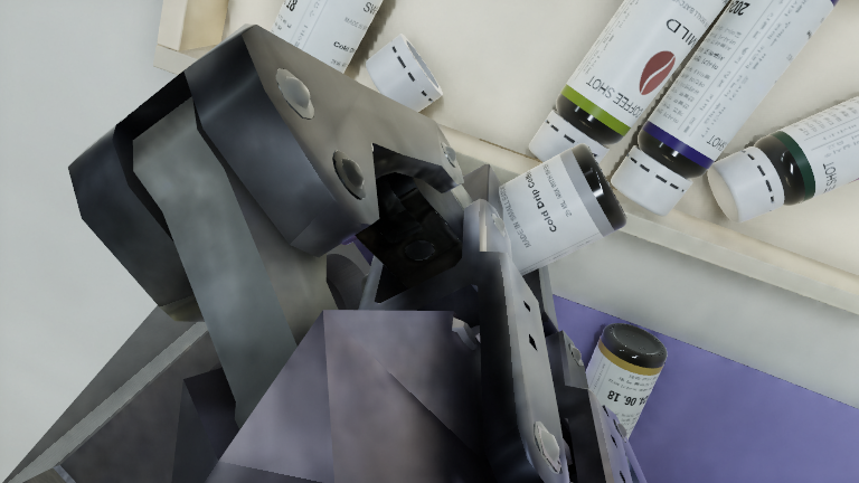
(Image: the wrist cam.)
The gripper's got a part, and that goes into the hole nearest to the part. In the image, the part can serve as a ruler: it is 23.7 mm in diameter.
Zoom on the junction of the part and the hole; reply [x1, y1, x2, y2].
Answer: [250, 53, 680, 483]
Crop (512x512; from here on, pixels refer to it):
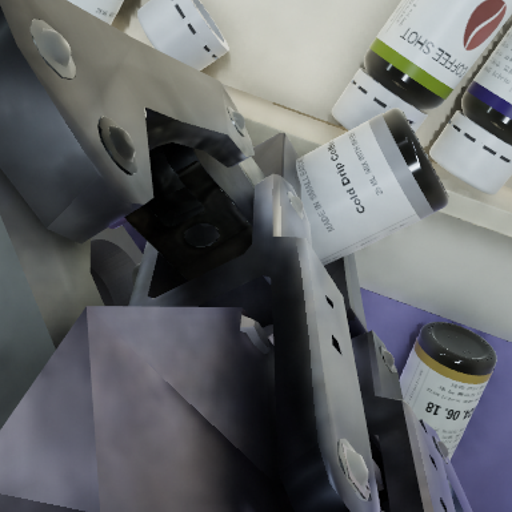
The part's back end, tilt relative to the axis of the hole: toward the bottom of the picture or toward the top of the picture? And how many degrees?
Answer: 0°
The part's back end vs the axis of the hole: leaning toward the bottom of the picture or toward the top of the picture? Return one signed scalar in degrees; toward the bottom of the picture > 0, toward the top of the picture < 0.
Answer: 0
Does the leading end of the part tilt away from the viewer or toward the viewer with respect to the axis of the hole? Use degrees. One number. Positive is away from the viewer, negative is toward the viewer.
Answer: -8
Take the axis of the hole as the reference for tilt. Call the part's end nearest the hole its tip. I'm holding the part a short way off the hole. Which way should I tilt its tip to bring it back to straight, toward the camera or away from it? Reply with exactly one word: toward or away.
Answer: away
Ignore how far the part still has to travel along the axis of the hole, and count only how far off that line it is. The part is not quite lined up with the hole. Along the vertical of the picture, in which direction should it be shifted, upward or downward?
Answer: Upward
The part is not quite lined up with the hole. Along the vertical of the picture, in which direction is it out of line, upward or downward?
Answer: Downward
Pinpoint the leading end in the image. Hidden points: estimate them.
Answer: x=152, y=294
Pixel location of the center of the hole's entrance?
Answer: x=115, y=284
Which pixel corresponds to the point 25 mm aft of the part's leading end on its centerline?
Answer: x=241, y=248
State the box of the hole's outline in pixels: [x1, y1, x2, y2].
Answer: [78, 239, 148, 331]
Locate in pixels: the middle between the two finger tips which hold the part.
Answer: x=278, y=210
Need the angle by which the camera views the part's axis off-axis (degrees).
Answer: 65
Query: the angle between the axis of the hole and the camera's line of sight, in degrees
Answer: 54
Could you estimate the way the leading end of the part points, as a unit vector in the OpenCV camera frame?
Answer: [-0.84, 0.45, 0.31]
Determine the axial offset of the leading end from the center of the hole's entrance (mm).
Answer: 8.6
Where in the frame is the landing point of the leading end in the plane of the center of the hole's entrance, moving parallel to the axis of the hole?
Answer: x=126, y=307
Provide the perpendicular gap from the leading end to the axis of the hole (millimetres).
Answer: 6.2
